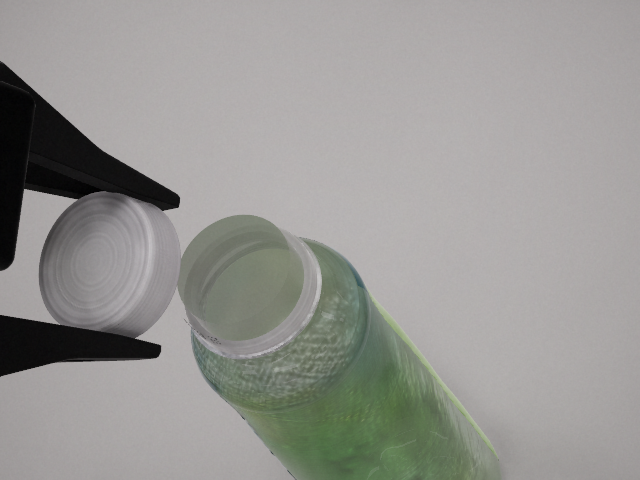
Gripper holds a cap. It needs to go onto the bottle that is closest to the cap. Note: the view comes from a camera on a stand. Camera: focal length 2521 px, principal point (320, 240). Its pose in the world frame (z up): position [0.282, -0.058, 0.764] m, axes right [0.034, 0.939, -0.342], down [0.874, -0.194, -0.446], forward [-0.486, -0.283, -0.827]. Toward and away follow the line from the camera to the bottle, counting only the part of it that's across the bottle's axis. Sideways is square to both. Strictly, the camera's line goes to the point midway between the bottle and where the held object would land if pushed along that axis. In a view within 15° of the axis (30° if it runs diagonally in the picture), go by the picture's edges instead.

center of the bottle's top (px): (232, 268)
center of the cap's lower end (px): (122, 271)
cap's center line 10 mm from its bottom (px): (99, 263)
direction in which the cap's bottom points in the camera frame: [0.56, 0.23, 0.80]
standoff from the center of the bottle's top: 28.7 mm
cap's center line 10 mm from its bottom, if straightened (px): (107, 255)
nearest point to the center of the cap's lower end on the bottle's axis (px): (194, 222)
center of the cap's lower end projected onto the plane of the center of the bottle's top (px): (164, 315)

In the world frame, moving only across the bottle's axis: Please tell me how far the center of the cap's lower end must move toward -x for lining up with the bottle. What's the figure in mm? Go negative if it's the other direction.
+10.5

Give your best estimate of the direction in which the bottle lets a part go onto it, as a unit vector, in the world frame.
[0.00, 0.00, -1.00]

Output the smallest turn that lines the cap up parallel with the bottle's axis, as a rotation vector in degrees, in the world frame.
[-15, -10, 0]

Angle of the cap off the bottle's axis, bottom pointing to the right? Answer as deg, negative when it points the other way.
+18

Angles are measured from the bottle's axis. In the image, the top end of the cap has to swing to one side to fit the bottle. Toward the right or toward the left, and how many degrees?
Toward the right, 18°

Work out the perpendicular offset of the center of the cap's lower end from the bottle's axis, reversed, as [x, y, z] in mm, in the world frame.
[-10.5, 21.2, 0.0]
